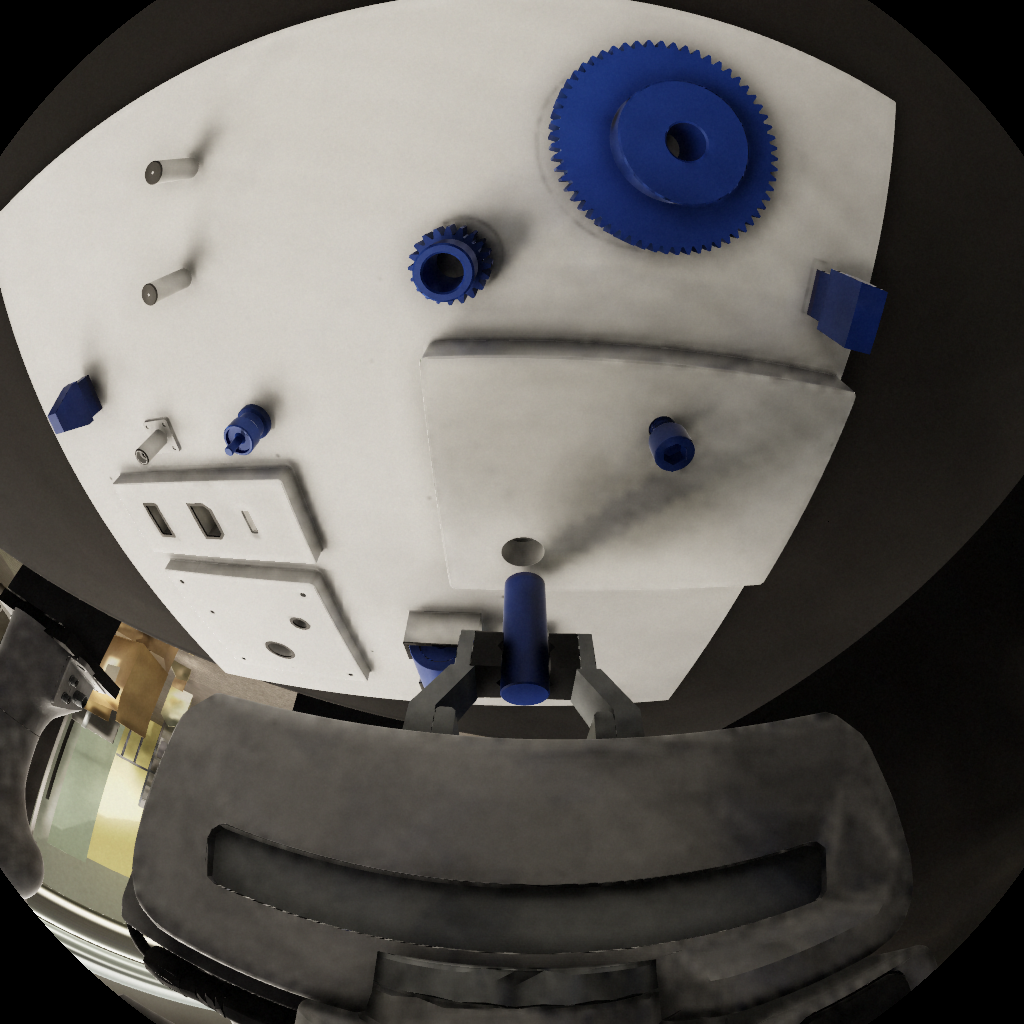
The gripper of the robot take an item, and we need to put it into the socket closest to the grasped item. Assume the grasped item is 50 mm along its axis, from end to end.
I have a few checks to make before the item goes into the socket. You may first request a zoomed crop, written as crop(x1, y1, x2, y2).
crop(350, 500, 580, 730)
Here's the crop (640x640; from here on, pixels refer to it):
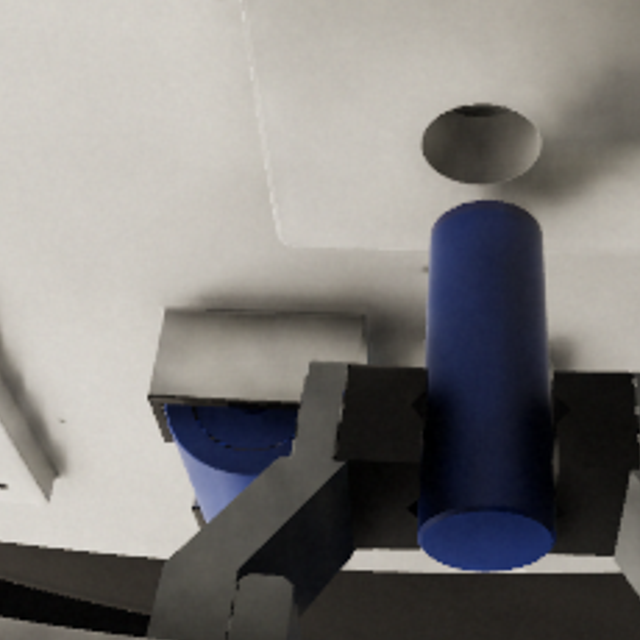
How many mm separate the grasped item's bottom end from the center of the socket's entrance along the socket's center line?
8.4 mm
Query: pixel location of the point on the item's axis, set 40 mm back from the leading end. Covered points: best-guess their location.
(487,473)
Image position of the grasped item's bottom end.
(486,237)
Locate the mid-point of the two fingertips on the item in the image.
(489,394)
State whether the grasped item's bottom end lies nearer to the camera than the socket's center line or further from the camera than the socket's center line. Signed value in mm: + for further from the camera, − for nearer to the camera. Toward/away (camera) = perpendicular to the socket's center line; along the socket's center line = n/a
+10.3
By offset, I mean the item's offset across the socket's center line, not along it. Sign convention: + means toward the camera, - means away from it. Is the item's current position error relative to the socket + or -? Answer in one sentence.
The error is -.
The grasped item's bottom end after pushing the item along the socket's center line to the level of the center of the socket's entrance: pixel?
(486,193)
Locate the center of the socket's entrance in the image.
(481,146)
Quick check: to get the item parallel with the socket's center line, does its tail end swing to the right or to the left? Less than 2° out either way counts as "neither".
neither
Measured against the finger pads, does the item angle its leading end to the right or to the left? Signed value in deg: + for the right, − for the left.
-1
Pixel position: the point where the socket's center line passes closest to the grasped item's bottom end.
(481,191)
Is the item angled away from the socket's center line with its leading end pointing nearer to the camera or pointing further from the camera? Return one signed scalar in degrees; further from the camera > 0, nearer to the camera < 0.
+5
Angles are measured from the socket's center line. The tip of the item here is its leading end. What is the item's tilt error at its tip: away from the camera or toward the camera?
The tip is off by 5° away from the camera.
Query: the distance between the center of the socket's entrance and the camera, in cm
17.1 cm
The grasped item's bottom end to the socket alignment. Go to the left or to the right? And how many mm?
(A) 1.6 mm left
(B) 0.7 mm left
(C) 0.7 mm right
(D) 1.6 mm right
B
